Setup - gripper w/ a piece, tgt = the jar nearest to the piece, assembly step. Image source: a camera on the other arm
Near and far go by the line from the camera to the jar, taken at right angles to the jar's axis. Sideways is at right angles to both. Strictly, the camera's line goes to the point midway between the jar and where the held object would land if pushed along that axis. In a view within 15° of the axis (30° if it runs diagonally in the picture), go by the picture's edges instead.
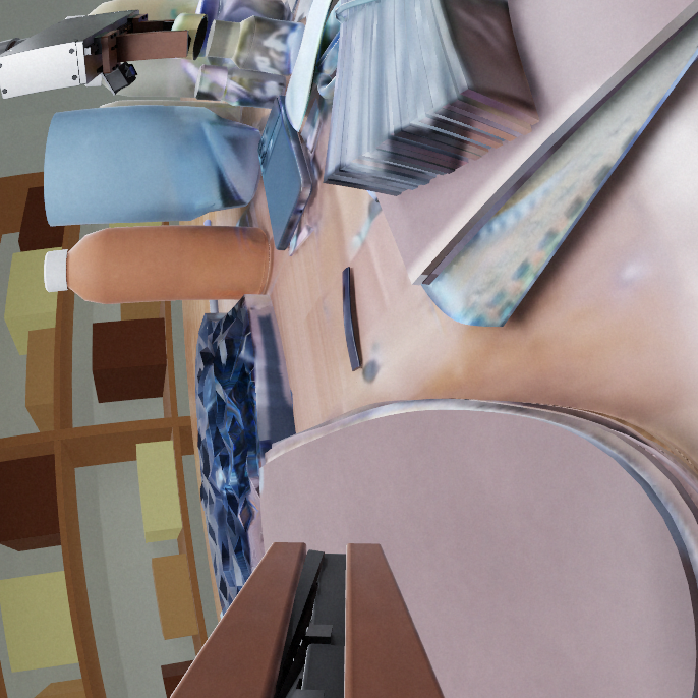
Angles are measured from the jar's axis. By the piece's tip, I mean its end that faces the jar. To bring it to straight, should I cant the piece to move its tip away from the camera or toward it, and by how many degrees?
Tip away from the camera, 15.4°

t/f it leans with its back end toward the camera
false

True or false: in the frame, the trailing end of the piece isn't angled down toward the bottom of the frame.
True
